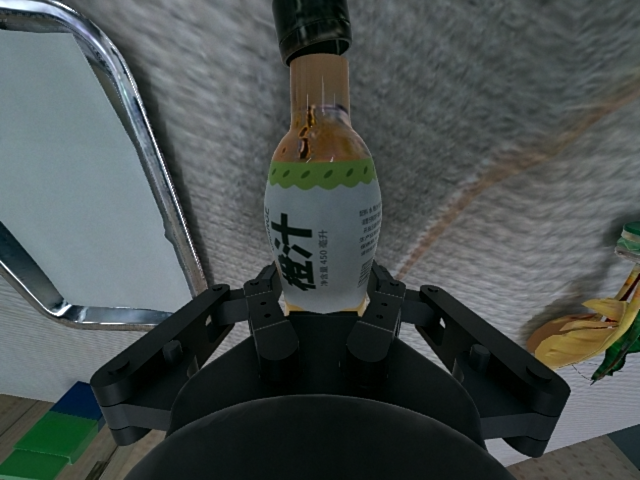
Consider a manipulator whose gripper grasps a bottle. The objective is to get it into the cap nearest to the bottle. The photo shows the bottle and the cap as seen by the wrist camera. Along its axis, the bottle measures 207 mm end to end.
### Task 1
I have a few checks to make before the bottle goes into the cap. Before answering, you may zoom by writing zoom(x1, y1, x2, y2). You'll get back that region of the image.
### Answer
zoom(170, 10, 450, 290)
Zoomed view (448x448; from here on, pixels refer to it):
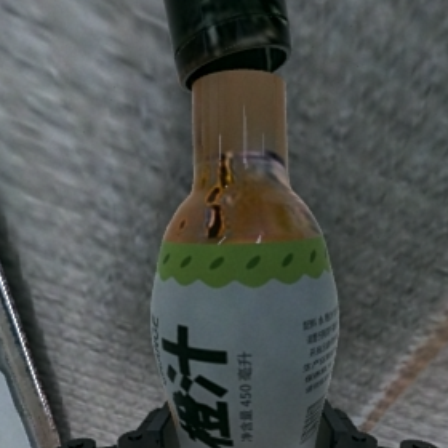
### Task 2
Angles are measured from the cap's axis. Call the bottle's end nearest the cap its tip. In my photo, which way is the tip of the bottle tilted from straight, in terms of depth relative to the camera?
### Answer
Away from the camera
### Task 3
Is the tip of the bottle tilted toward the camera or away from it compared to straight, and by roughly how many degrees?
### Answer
Away from the camera, 2°
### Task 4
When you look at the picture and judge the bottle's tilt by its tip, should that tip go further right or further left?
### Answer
The tip should go further left.
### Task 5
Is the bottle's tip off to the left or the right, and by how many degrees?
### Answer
The right, 10°
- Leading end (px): (238,87)
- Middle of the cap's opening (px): (235,72)
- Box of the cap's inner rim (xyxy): [185, 46, 287, 92]
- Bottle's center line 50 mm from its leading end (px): (243,271)
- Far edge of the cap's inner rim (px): (237,87)
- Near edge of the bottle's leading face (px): (236,69)
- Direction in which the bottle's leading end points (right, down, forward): [-0.03, -0.89, -0.46]
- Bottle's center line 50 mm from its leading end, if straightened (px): (267,267)
